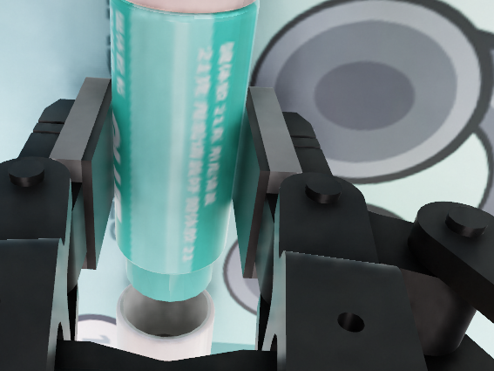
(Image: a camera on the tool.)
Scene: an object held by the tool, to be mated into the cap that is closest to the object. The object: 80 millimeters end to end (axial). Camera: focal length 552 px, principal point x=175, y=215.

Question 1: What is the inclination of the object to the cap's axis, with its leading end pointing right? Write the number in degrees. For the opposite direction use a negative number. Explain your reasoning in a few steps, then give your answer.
Leading end at x=169, y=269
50 mm back along its center line: x=180, y=76
If it were straight, that would be at x=178, y=68
The difference has a component of 2.4 px right
At about 5.3 px/mm, that's 2.4 / 5.3 = 0.5 mm
Its back end leans asin(0.5 / 50) = 1° that way, so its leading end points left
So: -1
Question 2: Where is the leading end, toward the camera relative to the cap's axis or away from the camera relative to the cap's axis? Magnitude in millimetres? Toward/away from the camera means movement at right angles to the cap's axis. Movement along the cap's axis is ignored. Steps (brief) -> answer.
Leading end at x=169, y=269, cap at x=165, y=305
Gap along the axis ≈ 14.1 mm
Pushed straight in, it lands at x=167, y=311
Its miss has a component of 6.6 px toward the camera
Scale that way ≈ 2.73 px/mm
Offset = 6.6 / 2.73 = 2.4 mm
So: toward, 2.4 mm
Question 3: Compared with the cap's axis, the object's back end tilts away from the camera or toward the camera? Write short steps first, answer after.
Leading end at x=169, y=269
50 mm back along its center line: x=180, y=76
If it were straight, that would be at x=178, y=68
The difference has a component of 6.7 px toward the camera
At about 1.88 px/mm, that's 6.7 / 1.88 = 3.6 mm
Its back end leans asin(3.6 / 50) = 4° that way, so its leading end points away from the camera
So: toward
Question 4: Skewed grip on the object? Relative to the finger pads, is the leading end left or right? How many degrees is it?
0 deg
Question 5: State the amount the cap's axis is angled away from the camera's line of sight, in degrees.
46 deg
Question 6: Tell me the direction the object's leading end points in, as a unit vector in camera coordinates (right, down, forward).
[-0.05, 0.78, 0.62]
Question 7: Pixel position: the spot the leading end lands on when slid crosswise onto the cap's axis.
x=167, y=263
